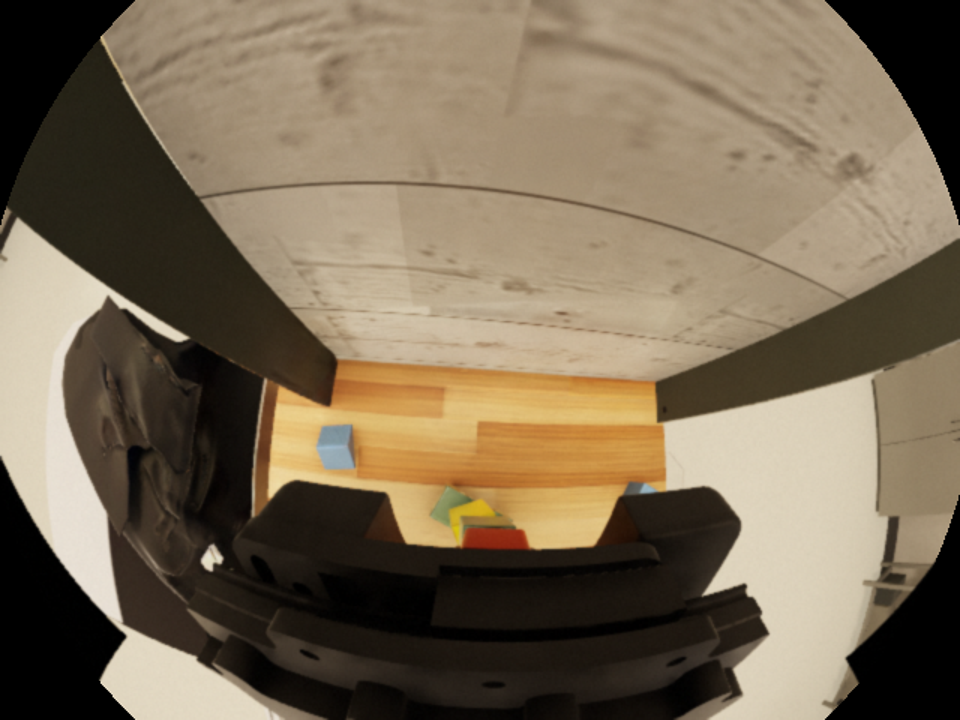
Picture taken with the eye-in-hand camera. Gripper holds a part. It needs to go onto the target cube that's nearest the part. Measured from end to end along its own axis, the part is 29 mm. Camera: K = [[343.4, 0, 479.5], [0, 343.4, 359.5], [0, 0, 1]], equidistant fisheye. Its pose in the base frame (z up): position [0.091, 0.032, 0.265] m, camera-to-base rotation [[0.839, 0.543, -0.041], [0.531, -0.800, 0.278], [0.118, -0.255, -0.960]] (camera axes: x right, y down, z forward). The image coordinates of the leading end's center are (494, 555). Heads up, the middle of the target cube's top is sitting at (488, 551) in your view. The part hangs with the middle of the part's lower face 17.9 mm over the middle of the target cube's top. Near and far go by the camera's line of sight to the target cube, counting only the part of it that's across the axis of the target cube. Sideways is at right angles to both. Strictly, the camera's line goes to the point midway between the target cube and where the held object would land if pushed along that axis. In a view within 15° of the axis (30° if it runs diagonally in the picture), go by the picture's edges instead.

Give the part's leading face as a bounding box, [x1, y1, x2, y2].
[463, 526, 525, 581]
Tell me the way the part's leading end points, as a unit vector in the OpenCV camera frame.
[0.04, 0.18, 0.98]
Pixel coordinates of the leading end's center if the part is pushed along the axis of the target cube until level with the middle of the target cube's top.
(488, 545)
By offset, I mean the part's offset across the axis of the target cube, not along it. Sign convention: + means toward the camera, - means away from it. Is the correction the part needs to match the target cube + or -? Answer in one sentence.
The correction is -.
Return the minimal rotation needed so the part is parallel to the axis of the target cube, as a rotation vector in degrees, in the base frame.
[-8, 5, 0]
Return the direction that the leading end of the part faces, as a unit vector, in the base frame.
[0.09, 0.15, -0.99]
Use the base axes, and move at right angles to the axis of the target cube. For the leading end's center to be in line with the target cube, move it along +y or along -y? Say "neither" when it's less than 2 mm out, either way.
-y
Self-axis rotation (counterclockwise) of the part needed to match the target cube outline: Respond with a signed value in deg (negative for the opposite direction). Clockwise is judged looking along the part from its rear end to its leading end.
-1
